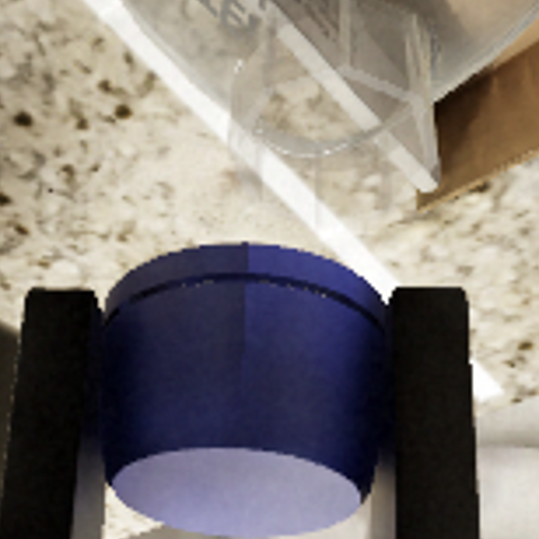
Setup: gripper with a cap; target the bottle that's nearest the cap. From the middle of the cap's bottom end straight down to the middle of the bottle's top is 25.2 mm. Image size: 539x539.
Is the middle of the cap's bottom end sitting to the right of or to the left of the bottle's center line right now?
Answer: Left

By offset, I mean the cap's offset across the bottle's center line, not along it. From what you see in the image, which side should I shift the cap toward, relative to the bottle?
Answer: The right

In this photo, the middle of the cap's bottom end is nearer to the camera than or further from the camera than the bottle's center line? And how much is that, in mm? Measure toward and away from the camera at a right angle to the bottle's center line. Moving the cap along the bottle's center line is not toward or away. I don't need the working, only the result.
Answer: Further, 2.3 mm

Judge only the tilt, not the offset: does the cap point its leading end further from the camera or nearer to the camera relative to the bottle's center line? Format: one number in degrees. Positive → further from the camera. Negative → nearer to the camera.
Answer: -10

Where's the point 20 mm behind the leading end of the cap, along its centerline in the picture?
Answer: [234, 483]

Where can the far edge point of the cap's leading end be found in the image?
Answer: [245, 383]

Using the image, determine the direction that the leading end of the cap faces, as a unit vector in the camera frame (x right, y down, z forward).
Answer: [0.10, -0.88, 0.47]

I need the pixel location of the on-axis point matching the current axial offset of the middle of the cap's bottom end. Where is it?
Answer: [331, 305]

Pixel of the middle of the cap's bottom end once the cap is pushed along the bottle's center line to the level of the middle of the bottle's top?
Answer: [253, 170]

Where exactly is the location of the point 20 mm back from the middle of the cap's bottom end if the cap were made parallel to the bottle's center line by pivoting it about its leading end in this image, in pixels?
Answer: [231, 468]
